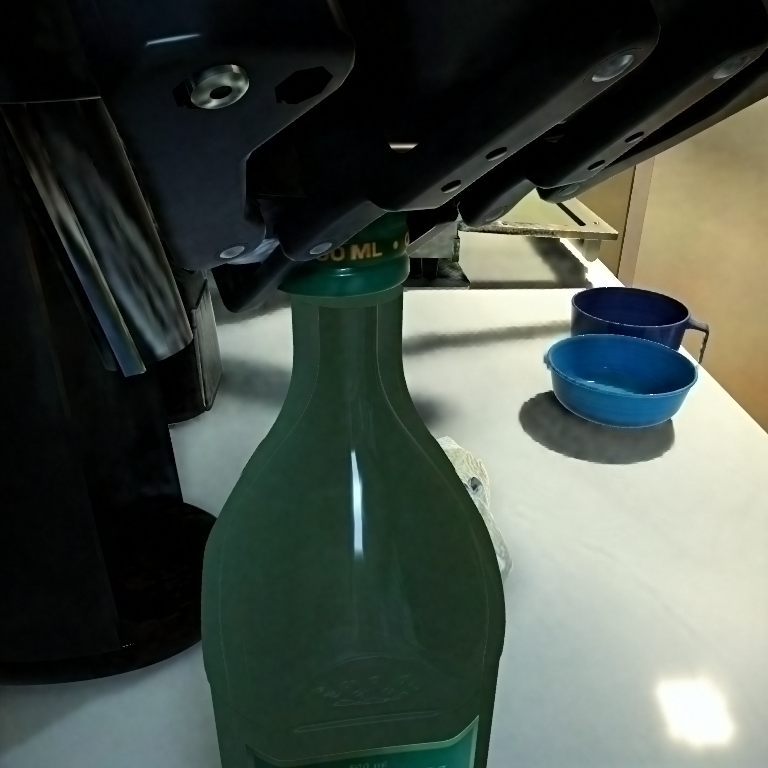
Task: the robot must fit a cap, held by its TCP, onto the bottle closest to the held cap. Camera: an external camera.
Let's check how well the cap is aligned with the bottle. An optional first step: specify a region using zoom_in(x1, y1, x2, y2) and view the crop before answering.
zoom_in(230, 190, 450, 410)
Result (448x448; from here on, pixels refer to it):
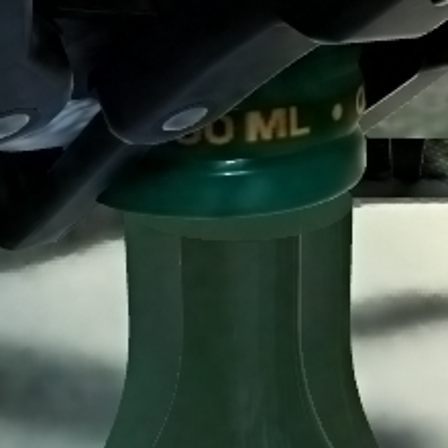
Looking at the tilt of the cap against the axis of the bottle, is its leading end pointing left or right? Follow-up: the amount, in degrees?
Right, 2°
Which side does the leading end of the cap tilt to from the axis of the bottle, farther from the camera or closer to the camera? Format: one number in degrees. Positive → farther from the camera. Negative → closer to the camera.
-4
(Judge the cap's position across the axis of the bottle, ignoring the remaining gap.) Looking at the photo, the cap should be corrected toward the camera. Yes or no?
No
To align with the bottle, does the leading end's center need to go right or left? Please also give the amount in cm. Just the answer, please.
Right, 0.19 cm
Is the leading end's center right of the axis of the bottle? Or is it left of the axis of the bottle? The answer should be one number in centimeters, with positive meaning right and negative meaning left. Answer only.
-0.19
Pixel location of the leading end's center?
(221, 181)
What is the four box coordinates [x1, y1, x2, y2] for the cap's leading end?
[76, 147, 364, 222]
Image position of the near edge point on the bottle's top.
(239, 241)
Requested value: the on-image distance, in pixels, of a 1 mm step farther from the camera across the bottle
3.0
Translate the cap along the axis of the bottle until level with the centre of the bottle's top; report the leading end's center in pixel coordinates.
(221, 206)
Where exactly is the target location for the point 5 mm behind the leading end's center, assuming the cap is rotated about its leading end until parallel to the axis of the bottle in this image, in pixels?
(220, 136)
